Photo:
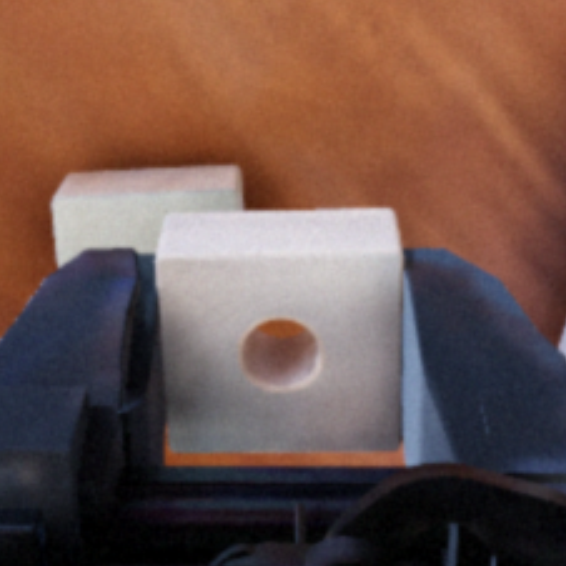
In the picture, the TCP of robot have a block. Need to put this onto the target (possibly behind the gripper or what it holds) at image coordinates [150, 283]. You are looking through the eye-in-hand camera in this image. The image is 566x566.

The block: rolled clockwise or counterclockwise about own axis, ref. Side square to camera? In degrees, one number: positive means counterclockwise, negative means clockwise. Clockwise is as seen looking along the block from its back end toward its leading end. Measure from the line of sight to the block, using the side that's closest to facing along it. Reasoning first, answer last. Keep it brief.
Across its leading end, its midline runs from (170, 308) to (395, 305)
Square to the camera, that would run from (170, 304) to (395, 309)
So it's rolled about 2° counterclockwise
Answer: 2
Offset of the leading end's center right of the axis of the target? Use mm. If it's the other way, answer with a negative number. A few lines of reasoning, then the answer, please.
Leading end at (281, 307), target at (150, 283)
Gap along the axis ≈ 22.9 mm
Pushed straight on, it lands at (282, 255)
Its miss has a component of 125.7 px right
Scale that way ≈ 6.37 px/mm
Offset = 125.7 / 6.37 = 19.7 mm
Answer: 19.7
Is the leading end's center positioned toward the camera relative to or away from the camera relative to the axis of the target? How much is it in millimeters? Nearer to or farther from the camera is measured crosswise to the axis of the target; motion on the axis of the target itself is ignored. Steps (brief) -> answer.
Leading end at (281, 307), target at (150, 283)
Gap along the axis ≈ 22.9 mm
Pushed straight on, it lands at (282, 255)
Its miss has a component of 47.9 px toward the camera
Scale that way ≈ 6.01 px/mm
Offset = 47.9 / 6.01 = 8.0 mm
Answer: Toward, 8.0 mm
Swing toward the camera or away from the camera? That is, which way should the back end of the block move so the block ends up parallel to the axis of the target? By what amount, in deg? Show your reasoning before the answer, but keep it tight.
Leading end at (281, 307)
10 mm back along its center line: (281, 340)
If it were straight, that would be at (281, 333)
The difference has a component of 6.9 px away from the camera
At about 7.03 px/mm, that's 6.9 / 7.03 = 1.0 mm
Its back end leans asin(1.0 / 10) = 6° that way, so its leading end points toward the camera
Answer: Toward, 6 deg
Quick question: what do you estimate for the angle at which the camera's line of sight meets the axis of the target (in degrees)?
21 deg
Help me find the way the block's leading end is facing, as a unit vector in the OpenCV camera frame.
[0.08, -0.39, 0.92]
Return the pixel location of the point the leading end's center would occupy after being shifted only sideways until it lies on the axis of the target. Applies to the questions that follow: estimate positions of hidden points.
(135, 338)
